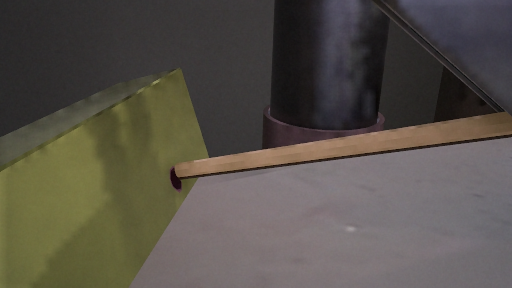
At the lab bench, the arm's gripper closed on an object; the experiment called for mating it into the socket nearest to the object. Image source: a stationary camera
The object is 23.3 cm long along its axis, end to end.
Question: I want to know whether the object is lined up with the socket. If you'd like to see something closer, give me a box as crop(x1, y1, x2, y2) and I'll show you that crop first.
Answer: crop(140, 80, 280, 220)
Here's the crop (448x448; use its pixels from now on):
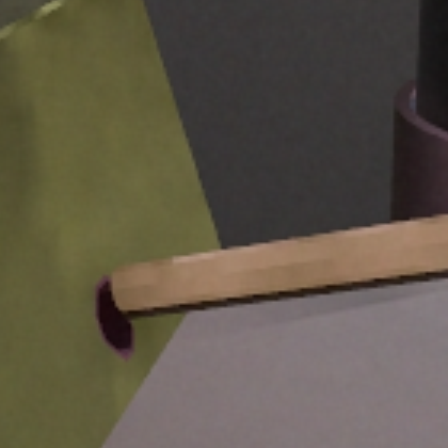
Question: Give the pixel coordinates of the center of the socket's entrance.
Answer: (114, 320)
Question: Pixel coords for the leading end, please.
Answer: (120, 294)
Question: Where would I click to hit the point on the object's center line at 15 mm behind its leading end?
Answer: (263, 274)
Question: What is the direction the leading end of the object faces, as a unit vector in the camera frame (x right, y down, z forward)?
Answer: [-0.97, 0.15, 0.21]
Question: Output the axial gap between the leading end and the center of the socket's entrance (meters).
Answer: 0.002
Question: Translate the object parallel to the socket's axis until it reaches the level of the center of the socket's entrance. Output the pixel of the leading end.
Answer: (98, 299)
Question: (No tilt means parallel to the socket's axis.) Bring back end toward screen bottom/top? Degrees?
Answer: Toward screen top, 3°
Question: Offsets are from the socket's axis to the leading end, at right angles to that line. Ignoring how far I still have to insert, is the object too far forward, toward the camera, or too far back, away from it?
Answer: It's too far forward.
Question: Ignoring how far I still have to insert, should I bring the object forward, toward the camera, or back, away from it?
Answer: I should bring it back.
